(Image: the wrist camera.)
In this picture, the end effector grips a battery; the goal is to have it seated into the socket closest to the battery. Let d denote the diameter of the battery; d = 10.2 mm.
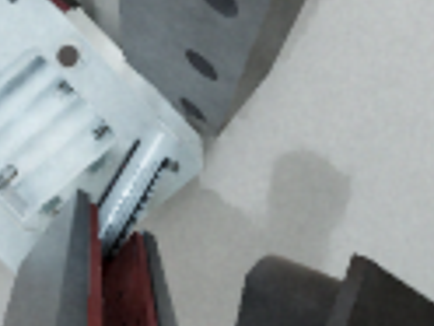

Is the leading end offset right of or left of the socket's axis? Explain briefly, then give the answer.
Leading end at (164, 131), socket at (201, 65)
Gap along the axis ≈ 20.0 mm
Pushed straight in, it lands at (216, 71)
Its miss has a component of 15.1 px right
Scale that way ≈ 3.9 px/mm
Offset = 15.1 / 3.9 = 3.9 mm
=> right
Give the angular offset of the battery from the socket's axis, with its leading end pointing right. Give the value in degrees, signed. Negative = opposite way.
-10
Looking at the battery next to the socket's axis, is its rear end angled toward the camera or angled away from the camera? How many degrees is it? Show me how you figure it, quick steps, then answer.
If it were straight, the battery would be seen about 78° from end-on
It's seen about 87° from end-on
Its rear end leans 87 - 78 = 9° away from the camera, so its leading end points toward the camera
=> away, 9 degrees
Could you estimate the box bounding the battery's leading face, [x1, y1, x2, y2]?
[147, 119, 182, 142]
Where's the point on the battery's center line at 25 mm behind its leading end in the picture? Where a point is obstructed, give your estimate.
(106, 228)
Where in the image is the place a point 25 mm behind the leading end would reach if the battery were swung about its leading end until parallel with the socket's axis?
(90, 217)
